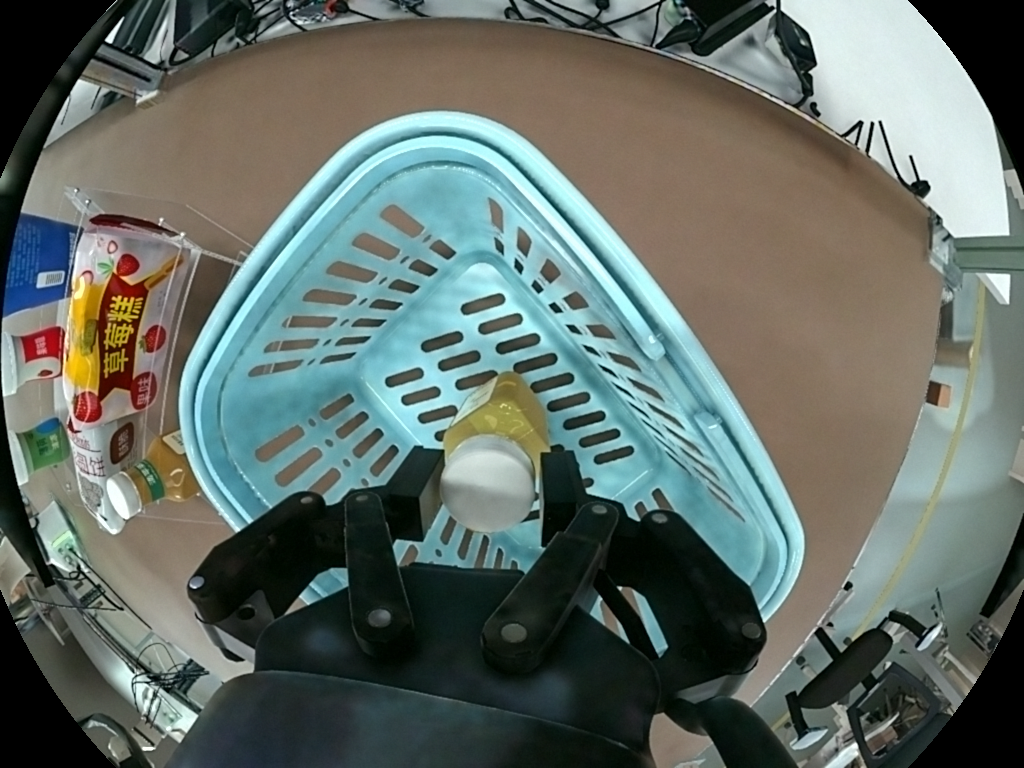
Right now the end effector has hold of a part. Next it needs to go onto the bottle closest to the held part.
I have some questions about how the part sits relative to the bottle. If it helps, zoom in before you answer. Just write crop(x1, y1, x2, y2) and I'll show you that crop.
crop(390, 370, 640, 620)
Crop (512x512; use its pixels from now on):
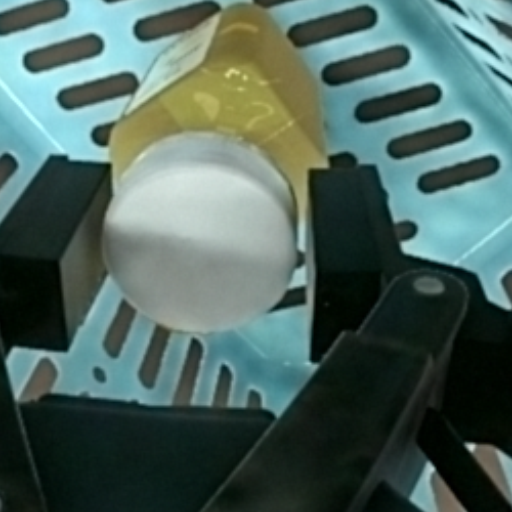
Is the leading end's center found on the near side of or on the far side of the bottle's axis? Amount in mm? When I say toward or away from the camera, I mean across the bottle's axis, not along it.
Near side, 18 mm
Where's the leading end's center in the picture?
[205, 216]
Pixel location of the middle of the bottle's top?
[191, 276]
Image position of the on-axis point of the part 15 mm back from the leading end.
[198, 249]
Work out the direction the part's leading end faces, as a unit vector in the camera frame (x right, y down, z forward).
[0.04, -0.21, 0.98]
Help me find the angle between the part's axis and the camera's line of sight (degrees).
27 degrees
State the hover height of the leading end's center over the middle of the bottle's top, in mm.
5 mm
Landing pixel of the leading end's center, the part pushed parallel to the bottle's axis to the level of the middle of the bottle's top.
[208, 206]
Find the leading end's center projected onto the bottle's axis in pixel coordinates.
[189, 287]
